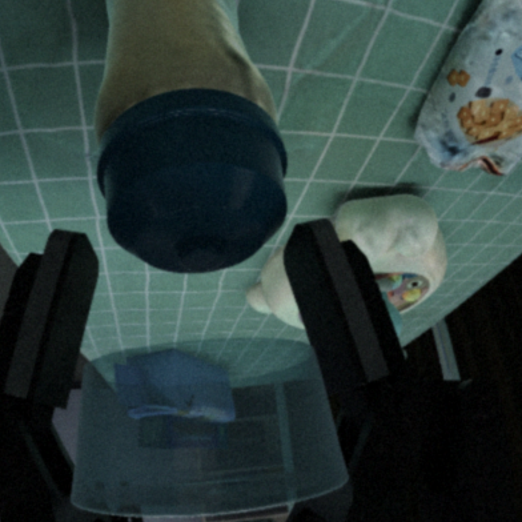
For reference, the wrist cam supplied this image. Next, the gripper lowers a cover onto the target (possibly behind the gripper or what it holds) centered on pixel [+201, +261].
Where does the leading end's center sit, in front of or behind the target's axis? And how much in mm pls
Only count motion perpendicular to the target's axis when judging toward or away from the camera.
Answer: Behind, 2.4 mm

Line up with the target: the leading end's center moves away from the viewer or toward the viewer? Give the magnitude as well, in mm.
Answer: Toward, 2.4 mm

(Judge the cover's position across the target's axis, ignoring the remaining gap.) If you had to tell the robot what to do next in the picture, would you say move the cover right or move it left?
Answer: I'd say move it right.

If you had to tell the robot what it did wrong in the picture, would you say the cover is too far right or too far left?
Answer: I'd say it's too far left.

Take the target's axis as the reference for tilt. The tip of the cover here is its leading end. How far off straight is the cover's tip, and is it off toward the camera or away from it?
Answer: 4°, toward the camera
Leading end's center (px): [199, 367]
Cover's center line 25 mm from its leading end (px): [209, 487]
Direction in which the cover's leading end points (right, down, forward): [-0.07, -0.92, 0.39]
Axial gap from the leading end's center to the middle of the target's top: 23.4 mm
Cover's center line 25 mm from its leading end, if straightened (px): [210, 488]
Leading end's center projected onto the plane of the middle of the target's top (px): [191, 267]
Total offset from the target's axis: 3.5 mm
